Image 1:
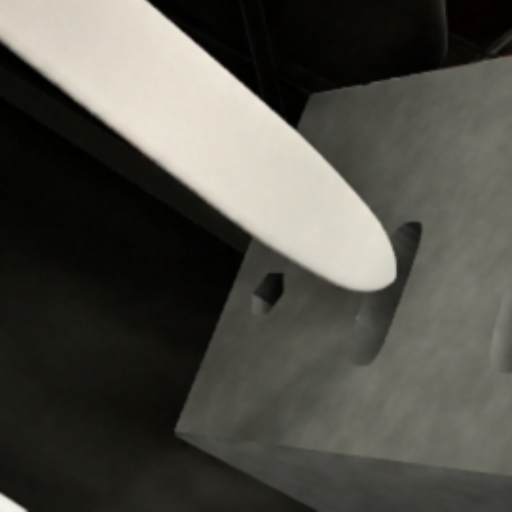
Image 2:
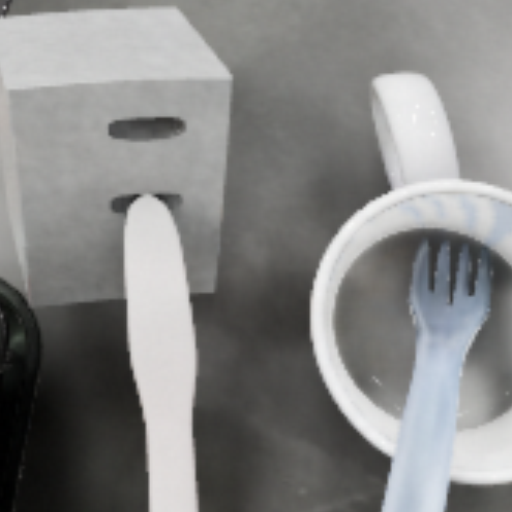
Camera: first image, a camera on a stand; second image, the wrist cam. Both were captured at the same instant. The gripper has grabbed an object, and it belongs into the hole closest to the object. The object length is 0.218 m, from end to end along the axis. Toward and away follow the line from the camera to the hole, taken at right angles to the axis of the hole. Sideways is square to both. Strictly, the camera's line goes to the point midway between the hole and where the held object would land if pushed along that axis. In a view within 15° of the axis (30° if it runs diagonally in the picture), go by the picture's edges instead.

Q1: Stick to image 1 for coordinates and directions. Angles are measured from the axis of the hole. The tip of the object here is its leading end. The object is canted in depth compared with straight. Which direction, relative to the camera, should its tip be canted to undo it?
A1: Away from the camera

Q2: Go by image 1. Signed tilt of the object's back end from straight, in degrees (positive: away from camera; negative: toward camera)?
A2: +9°

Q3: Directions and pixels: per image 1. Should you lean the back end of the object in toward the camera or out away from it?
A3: toward

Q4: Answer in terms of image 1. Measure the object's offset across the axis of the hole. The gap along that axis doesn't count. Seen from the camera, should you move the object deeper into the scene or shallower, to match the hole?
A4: Deeper

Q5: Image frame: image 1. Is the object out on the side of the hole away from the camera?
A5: No

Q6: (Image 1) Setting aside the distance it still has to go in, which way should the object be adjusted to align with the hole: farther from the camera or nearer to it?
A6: Farther

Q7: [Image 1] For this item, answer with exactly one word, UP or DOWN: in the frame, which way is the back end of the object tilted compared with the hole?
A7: UP

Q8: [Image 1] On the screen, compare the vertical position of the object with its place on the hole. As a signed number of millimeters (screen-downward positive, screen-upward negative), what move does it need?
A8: +1.8 mm

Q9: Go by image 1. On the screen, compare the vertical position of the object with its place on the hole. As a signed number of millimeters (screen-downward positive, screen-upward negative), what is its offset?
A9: -1.8 mm
